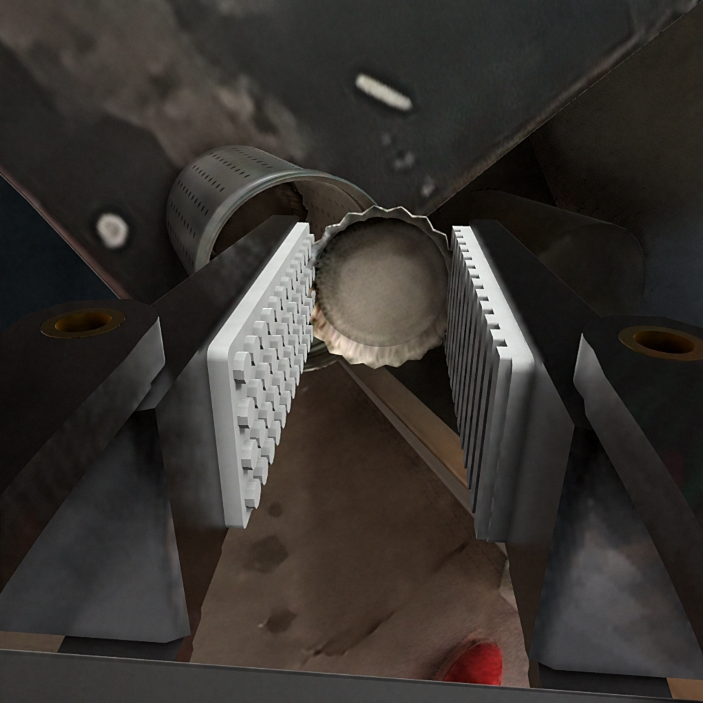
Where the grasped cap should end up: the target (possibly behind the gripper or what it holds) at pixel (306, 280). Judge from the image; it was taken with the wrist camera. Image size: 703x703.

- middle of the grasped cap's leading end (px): (381, 282)
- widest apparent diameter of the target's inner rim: 202 px
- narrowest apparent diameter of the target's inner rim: 182 px
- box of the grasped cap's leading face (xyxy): [312, 212, 450, 346]
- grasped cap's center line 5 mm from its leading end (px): (380, 290)
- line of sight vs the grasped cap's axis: 17°
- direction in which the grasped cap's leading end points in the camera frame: [0.07, -0.40, 0.91]
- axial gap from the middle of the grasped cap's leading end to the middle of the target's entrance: 5.4 mm
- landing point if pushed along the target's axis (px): (368, 273)
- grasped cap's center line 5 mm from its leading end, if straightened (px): (393, 291)
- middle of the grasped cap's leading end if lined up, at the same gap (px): (316, 289)
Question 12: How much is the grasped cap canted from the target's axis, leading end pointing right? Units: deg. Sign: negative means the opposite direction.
28
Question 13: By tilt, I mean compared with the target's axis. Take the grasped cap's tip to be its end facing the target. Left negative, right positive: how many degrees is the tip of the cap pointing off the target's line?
28°
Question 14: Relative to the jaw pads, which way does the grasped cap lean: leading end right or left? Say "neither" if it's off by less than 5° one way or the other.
neither
